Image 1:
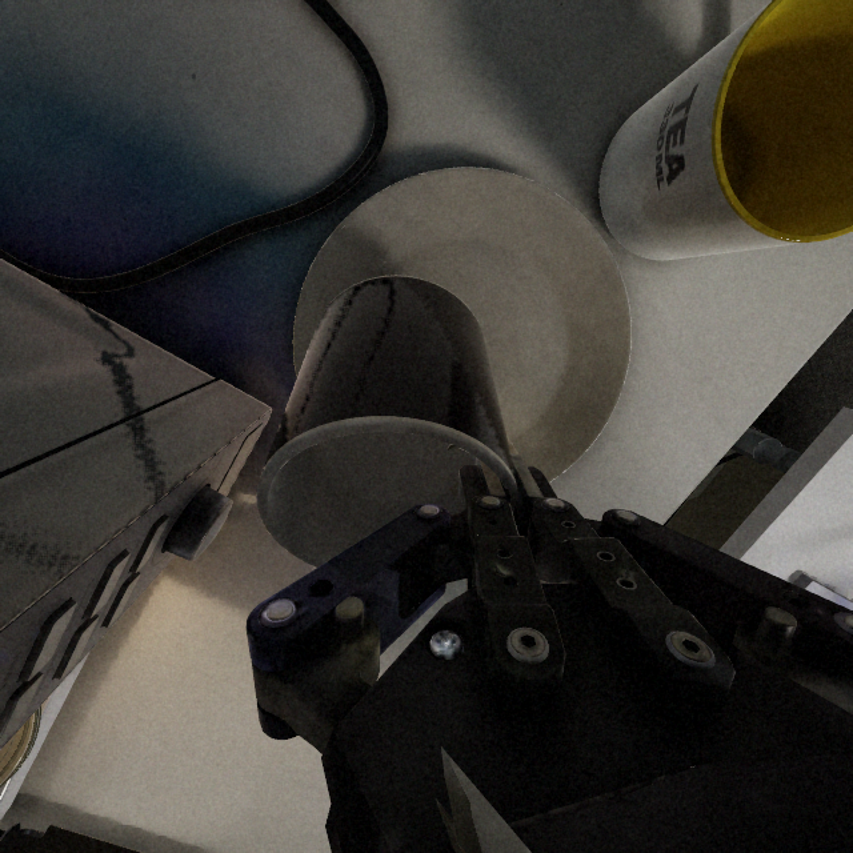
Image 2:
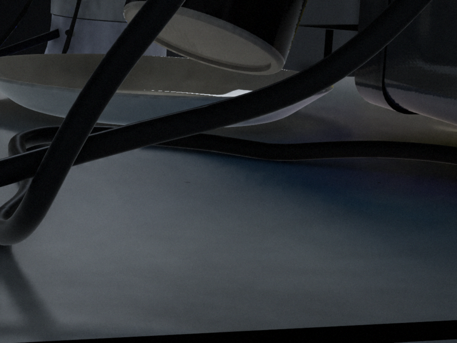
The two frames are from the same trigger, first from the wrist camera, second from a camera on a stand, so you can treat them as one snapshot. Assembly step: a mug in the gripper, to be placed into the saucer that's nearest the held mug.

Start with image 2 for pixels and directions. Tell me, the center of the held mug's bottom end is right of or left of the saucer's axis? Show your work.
Leading end at (201, 43), saucer at (153, 72)
Gap along the axis ≈ 19.0 mm
Pushed straight in, it lands at (199, 80)
Its miss has a component of 45.9 px right
Scale that way ≈ 1.94 px/mm
Offset = 45.9 / 1.94 = 23.7 mm
Final answer: right

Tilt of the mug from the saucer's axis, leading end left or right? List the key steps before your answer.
Leading end at (201, 43)
20 mm back along its center line: (214, 7)
If it were straight, that would be at (203, 3)
The difference has a component of 11.0 px right
At about 1.98 px/mm, that's 11.0 / 1.98 = 5.6 mm
Its tail end leans asin(5.6 / 20) = 16° that way, so its leading end points left
Final answer: left

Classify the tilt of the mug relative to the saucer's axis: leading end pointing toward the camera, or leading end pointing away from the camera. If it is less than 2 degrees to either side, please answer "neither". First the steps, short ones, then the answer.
If it were straight, the mug would be seen about 85° from end-on
It's seen about 104° from end-on
Its tail end leans 104 - 85 = 19° away from the camera, so its leading end points toward the camera
Final answer: toward

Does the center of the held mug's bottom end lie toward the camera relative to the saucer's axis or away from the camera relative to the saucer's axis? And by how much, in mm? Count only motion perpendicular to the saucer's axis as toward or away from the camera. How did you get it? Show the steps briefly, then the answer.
Leading end at (201, 43), saucer at (153, 72)
Gap along the axis ≈ 19.0 mm
Pushed straight in, it lands at (199, 80)
Its miss has a component of 5.4 px toward the camera
Scale that way ≈ 0.21 px/mm
Offset = 5.4 / 0.21 = 25.7 mm
Final answer: toward, 25.7 mm
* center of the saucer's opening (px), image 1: (463, 358)
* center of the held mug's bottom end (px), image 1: (400, 355)
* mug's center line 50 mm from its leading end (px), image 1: (396, 419)
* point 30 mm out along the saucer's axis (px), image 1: (470, 367)
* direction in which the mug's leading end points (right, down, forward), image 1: [-0.01, -0.67, 0.74]
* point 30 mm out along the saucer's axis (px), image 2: (156, 15)
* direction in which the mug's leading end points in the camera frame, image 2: [-0.32, 0.93, -0.16]
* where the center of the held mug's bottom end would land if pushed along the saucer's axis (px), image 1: (401, 350)

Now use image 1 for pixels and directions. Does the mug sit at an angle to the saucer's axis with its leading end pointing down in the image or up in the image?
up

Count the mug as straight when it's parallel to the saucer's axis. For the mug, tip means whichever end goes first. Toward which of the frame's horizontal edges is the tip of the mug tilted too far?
Toward the top edge
